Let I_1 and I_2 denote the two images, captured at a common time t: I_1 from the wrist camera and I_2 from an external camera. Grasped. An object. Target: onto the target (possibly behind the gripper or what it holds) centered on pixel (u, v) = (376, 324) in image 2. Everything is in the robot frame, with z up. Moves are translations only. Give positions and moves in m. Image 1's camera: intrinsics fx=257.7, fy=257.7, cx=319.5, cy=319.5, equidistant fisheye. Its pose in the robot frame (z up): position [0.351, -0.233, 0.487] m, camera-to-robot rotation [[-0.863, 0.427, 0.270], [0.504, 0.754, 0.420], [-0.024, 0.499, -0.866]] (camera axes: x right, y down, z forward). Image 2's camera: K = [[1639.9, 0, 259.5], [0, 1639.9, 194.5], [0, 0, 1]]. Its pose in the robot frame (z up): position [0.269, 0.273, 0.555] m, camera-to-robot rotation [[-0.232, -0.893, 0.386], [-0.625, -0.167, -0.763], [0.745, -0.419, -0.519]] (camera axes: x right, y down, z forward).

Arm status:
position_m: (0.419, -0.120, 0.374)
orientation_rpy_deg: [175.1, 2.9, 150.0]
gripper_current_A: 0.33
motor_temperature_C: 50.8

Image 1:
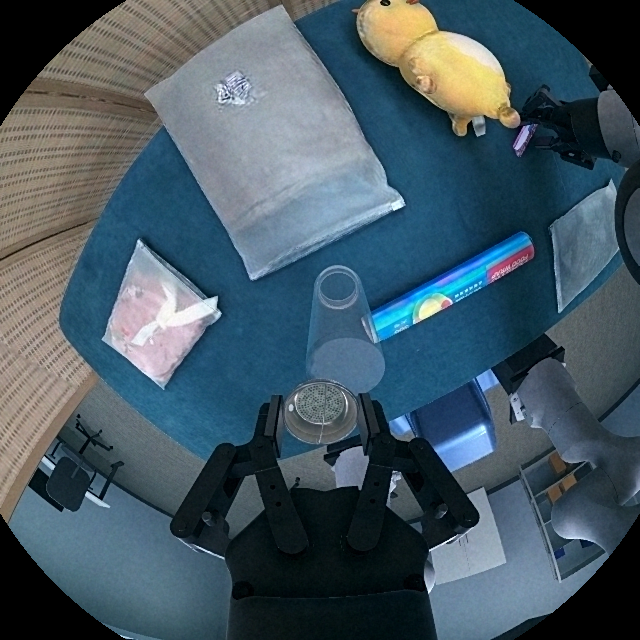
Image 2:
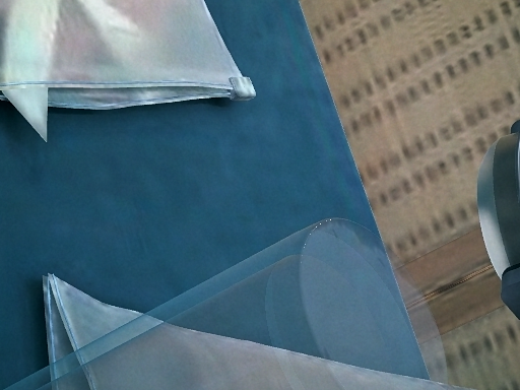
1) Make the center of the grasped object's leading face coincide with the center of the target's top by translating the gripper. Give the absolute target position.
(0.403, -0.107, 0.335)
